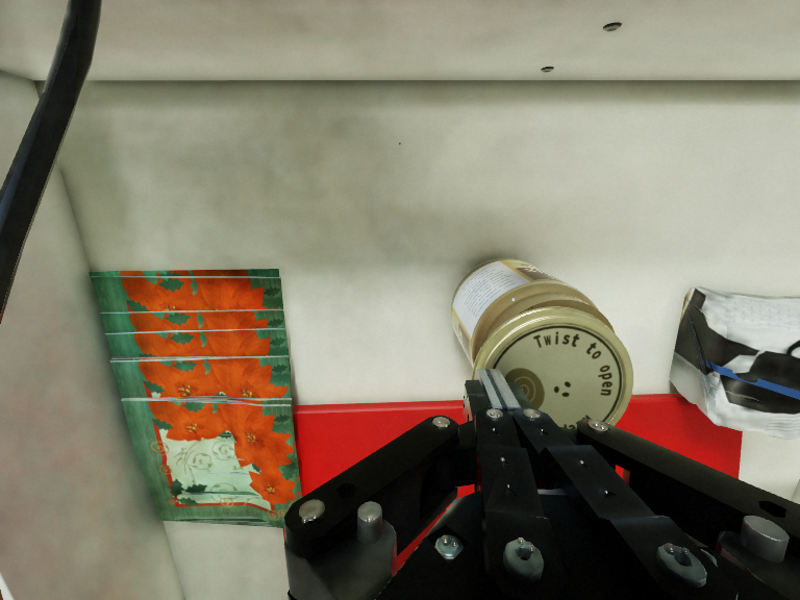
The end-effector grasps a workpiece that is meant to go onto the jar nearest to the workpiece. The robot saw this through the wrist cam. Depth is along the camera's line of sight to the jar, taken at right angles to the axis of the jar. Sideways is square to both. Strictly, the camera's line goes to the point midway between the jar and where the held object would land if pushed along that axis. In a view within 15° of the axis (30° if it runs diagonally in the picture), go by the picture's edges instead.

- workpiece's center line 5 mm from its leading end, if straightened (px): [552, 385]
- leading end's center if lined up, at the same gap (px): [560, 370]
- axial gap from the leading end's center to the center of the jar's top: 8 mm

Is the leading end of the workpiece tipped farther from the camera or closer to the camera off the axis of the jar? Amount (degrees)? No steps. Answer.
farther, 7 degrees

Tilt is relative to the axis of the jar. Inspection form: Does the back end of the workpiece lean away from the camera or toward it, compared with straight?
The back end leans 7° toward the camera.

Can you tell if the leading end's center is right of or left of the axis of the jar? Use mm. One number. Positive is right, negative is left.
-7
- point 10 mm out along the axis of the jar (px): [562, 372]
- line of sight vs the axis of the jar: 38 degrees
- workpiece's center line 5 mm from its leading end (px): [551, 384]
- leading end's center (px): [547, 379]
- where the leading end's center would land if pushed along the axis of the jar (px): [540, 371]
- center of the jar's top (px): [552, 362]
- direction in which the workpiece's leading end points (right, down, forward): [0.04, -0.23, 0.97]
